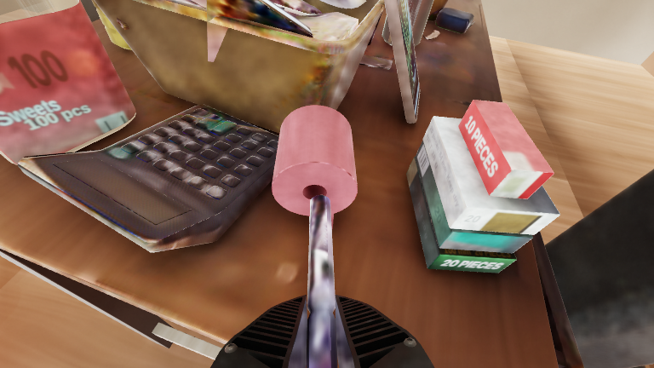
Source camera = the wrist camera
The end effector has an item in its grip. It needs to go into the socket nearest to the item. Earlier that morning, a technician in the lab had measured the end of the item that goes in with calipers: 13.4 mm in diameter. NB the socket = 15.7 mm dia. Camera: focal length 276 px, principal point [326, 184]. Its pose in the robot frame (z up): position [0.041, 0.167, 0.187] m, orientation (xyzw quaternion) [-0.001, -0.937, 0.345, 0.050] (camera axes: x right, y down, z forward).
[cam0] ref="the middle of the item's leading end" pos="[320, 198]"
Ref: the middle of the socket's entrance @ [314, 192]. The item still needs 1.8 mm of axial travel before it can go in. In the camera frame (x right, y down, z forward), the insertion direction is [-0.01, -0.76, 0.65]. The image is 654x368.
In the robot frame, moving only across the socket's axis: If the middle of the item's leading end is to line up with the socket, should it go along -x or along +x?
+x
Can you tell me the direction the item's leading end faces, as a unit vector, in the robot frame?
[-0.01, -1.00, -0.02]
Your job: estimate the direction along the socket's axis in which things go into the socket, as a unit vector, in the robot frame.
[-0.03, -1.00, 0.00]
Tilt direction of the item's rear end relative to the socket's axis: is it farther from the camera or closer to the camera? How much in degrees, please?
closer, 1°
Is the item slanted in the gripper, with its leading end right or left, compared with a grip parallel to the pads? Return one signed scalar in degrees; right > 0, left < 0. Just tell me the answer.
0
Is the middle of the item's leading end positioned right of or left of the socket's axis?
right
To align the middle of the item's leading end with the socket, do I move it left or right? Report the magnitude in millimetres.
left, 4 mm
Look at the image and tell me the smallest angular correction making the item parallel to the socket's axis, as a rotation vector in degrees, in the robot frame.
[-1, 0, -1]
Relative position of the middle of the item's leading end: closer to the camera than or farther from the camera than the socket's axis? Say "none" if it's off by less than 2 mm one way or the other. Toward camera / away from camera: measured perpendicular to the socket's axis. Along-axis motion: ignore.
farther
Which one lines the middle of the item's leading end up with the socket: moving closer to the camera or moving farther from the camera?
closer
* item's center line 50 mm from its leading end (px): [321, 271]
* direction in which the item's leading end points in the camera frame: [-0.02, -0.75, 0.66]
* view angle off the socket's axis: 51°
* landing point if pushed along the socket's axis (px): [320, 196]
